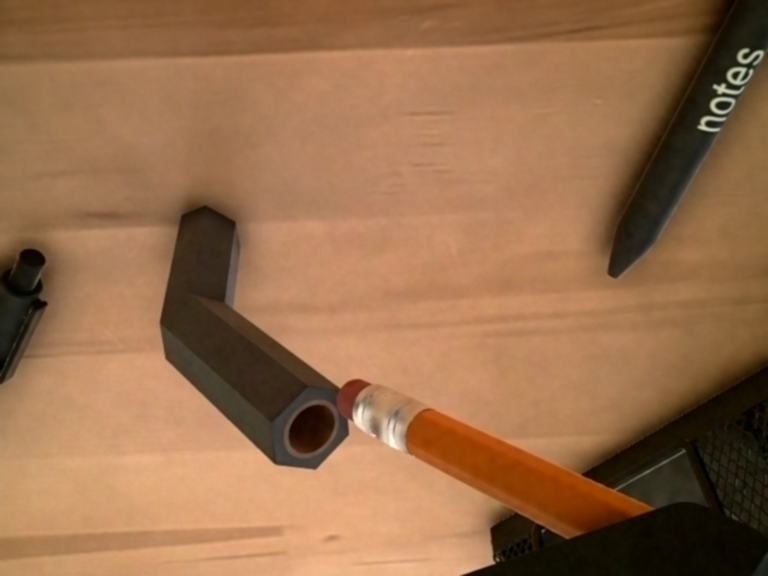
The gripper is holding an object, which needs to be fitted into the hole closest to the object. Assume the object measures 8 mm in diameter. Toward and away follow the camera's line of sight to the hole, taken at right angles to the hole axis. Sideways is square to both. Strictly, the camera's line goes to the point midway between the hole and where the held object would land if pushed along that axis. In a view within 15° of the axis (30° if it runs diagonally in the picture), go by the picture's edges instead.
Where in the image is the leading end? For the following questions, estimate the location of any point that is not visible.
(351, 397)
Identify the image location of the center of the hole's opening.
(312, 429)
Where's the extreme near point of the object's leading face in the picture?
(338, 387)
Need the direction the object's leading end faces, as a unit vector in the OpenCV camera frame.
[-0.62, -0.20, 0.76]
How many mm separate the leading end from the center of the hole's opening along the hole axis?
6.9 mm
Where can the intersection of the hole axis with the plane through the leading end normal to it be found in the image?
(333, 447)
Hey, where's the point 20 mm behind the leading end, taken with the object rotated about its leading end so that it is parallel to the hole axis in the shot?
(425, 452)
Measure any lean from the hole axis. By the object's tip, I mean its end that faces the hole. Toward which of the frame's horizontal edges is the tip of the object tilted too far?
Toward the bottom edge
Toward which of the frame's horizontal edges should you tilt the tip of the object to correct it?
Toward the top edge
